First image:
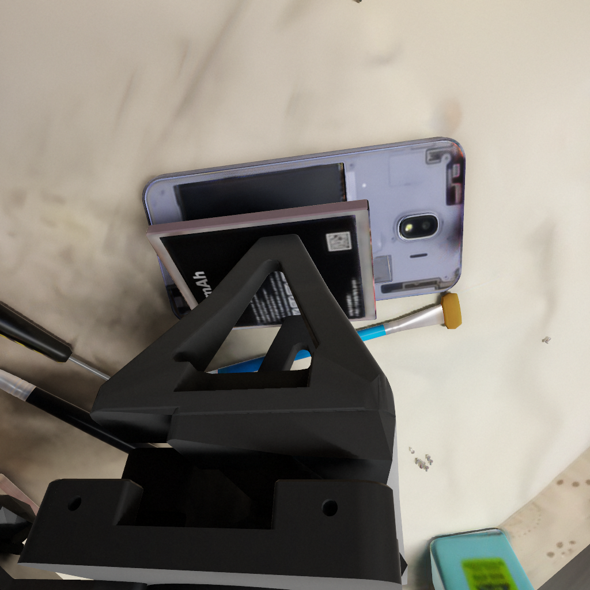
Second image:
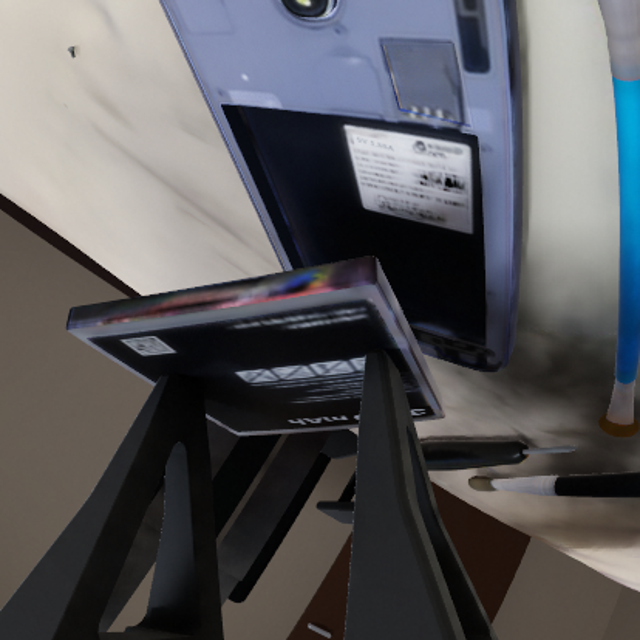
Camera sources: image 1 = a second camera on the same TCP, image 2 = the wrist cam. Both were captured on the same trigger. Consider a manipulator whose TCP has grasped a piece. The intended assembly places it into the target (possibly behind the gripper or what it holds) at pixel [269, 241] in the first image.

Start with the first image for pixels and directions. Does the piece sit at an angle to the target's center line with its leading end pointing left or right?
right

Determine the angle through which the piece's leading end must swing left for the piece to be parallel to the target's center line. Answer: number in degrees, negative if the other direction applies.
+3

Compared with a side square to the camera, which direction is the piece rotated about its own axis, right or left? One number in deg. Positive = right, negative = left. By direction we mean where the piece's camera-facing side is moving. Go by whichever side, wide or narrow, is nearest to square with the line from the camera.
-17

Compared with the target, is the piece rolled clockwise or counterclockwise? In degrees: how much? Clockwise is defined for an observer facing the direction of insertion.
counterclockwise, 4°

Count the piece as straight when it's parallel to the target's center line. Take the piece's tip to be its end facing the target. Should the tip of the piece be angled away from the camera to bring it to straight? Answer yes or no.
yes

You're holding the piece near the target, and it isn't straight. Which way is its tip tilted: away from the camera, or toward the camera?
toward

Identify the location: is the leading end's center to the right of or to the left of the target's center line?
right

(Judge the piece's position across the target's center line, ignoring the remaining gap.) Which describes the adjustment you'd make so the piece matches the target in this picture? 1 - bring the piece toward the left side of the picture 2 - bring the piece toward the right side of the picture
1
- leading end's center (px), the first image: (273, 272)
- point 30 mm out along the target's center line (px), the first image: (268, 261)
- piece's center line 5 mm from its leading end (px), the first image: (272, 281)
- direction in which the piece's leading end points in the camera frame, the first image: [0.04, -0.77, 0.63]
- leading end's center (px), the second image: (285, 366)
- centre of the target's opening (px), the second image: (366, 235)
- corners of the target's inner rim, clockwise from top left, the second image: (218, 102), (479, 134), (486, 347), (301, 291)
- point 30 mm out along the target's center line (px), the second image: (313, 325)
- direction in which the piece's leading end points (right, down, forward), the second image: [0.06, -0.82, 0.57]
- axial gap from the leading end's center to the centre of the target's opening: 43.1 mm
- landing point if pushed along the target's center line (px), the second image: (367, 230)
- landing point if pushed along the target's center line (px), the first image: (273, 241)
